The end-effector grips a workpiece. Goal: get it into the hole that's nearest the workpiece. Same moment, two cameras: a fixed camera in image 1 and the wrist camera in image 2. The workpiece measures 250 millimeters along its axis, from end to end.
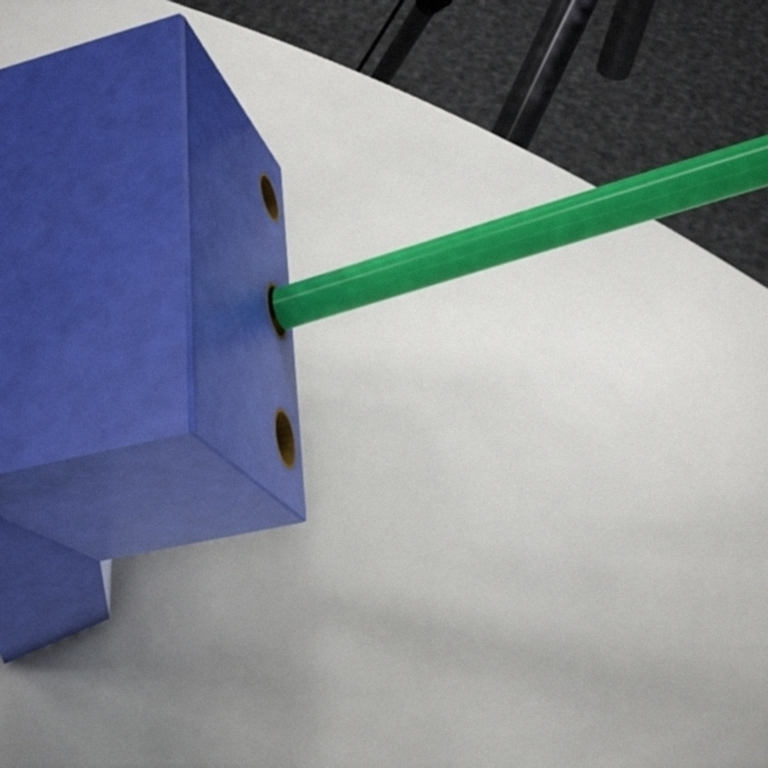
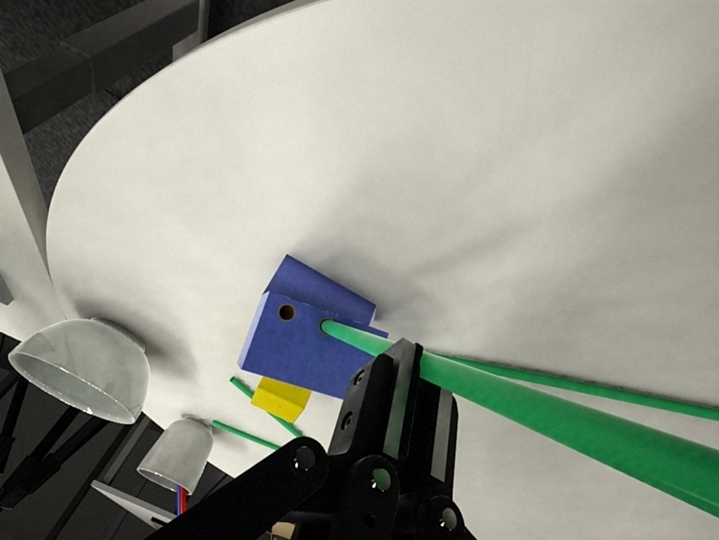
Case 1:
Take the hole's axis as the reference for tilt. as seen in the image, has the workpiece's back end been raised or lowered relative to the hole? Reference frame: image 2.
it's been lowered.

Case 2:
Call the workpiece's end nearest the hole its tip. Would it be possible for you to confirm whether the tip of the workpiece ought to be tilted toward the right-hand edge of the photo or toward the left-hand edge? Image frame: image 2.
It ought to be tilted toward the left-hand edge.
